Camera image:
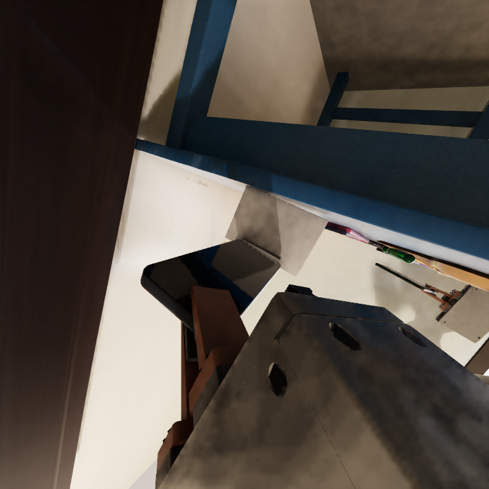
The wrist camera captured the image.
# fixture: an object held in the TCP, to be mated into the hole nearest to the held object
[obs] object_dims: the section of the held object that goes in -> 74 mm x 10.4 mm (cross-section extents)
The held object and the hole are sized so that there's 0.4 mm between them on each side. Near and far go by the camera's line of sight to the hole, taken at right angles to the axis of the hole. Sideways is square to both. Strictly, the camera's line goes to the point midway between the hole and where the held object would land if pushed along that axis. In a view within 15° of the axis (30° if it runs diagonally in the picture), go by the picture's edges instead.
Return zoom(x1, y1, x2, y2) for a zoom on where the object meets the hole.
zoom(130, 150, 340, 360)
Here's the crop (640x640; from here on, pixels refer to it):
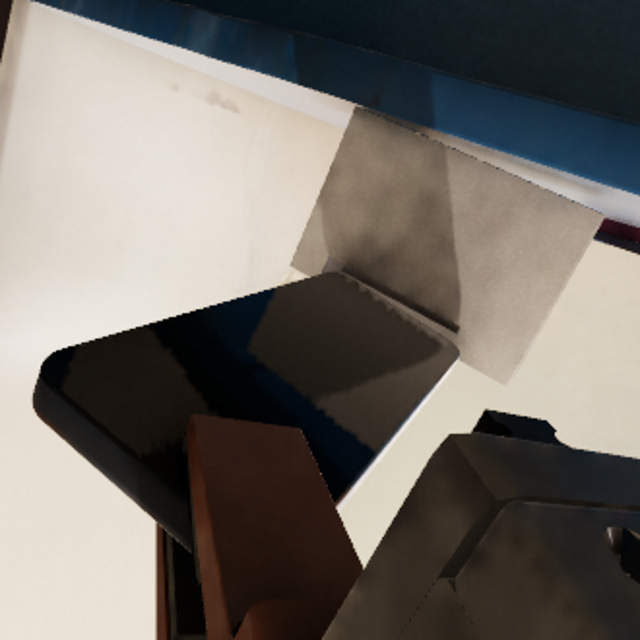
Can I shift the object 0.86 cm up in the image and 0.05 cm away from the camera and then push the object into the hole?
No. Tilt the object's tail end 3° toward the camera, pivoting on its leading end. Turn it 3° counterclockwise, as seen from its tail end. Then make that move, and slide it straight in.
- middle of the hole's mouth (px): (387, 299)
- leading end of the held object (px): (394, 316)
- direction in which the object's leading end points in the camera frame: [0.40, -0.15, 0.90]
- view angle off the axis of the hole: 19°
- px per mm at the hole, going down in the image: 2.0
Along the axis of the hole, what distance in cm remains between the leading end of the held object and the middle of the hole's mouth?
Can't tell exactly from this far: roughly 0.00 to 2.70 cm. A closer look would settle it.
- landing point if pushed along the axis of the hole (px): (395, 315)
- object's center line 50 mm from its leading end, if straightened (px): (357, 335)
